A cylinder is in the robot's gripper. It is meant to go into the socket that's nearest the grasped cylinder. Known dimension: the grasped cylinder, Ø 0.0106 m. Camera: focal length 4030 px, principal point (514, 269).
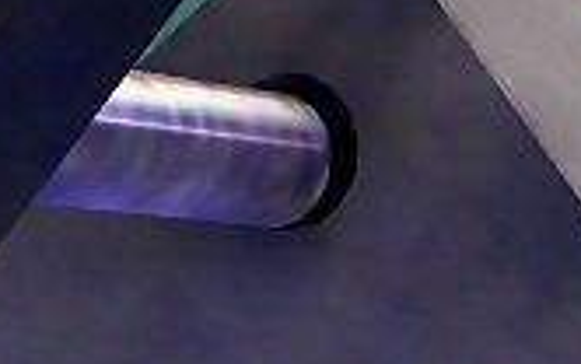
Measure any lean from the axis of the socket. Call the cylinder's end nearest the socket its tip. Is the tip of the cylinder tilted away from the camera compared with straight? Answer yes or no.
no

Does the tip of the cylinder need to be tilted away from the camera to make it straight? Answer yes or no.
yes

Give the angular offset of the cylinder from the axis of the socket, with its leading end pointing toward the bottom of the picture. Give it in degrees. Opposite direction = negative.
1

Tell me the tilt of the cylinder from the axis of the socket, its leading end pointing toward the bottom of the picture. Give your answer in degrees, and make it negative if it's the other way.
1
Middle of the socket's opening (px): (288, 151)
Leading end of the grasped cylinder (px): (278, 160)
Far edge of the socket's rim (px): (219, 145)
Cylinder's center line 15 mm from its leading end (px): (170, 147)
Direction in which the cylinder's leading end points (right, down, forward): [0.50, 0.05, 0.86]
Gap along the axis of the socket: 1.5 mm
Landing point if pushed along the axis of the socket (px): (288, 161)
